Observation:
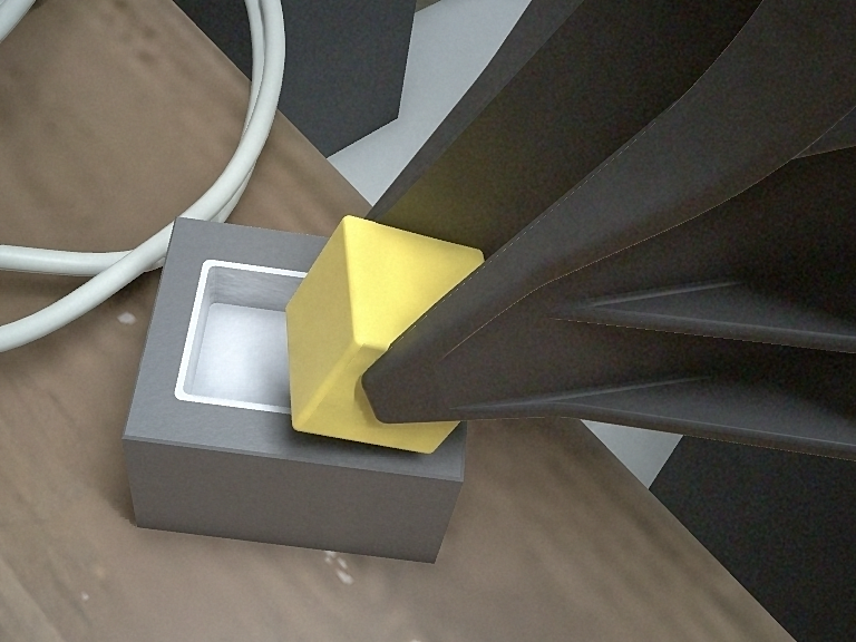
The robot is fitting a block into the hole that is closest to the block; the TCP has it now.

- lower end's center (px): (356, 381)
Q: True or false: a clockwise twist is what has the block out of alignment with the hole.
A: False
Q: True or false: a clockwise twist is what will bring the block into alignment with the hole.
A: True
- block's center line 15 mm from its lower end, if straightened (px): (364, 333)
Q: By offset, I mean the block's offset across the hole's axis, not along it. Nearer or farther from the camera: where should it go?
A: farther
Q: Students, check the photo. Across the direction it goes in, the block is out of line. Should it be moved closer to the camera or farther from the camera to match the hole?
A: Farther
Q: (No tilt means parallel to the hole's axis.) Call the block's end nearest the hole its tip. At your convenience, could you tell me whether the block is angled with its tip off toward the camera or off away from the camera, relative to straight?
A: Toward
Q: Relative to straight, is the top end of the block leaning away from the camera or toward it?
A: It leans 8 degrees away from the camera.
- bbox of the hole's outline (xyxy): [181, 264, 357, 414]
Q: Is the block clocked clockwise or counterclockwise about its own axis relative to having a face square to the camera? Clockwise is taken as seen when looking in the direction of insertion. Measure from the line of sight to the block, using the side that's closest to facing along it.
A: counterclockwise
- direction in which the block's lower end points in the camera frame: [-0.46, 0.58, 0.67]
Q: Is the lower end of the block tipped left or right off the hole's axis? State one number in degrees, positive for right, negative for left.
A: -20
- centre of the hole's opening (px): (273, 337)
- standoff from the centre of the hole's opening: 7.6 mm
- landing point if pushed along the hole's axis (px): (353, 403)
